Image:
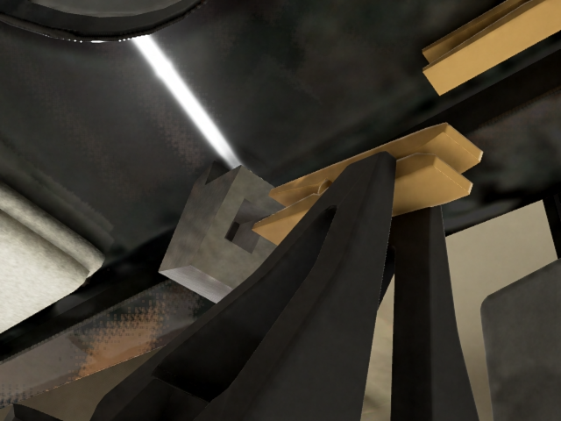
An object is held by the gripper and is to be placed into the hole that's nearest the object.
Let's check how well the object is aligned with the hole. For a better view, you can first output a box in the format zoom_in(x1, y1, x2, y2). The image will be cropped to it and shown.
zoom_in(200, 150, 340, 290)
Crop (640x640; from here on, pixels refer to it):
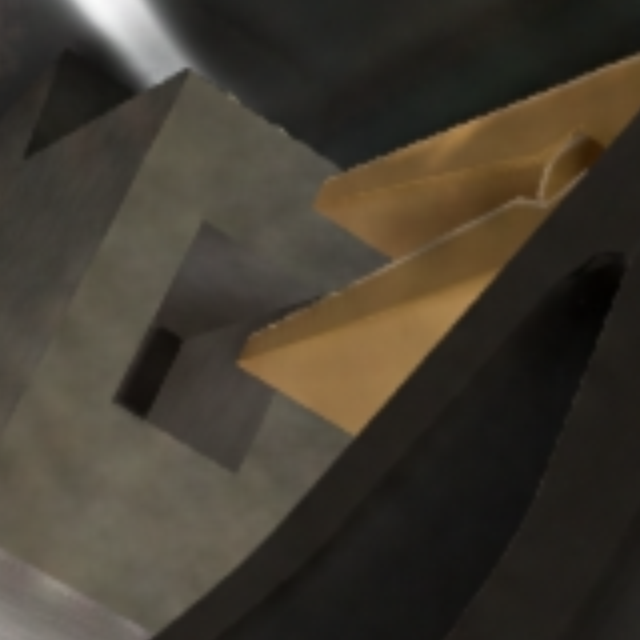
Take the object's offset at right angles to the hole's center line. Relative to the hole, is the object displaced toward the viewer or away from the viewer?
Away from the viewer
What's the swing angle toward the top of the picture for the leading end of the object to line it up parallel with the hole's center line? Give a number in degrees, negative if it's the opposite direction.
+0.2
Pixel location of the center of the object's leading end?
[341, 308]
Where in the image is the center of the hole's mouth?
[219, 346]
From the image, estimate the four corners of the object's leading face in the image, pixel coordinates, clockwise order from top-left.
[324, 179], [441, 255], [359, 438], [236, 364]
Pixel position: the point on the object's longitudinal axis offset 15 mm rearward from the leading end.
[445, 275]
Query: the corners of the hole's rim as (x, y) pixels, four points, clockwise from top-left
[203, 219], [322, 294], [236, 475], [111, 401]
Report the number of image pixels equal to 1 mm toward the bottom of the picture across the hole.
13.3
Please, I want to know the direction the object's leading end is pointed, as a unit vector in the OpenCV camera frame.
[-0.45, 0.15, 0.88]
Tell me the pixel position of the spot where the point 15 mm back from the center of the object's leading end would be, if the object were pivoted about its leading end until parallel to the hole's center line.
[446, 275]
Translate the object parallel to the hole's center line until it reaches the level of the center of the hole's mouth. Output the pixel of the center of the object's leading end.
[244, 338]
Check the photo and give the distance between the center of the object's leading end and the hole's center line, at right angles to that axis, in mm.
2.2
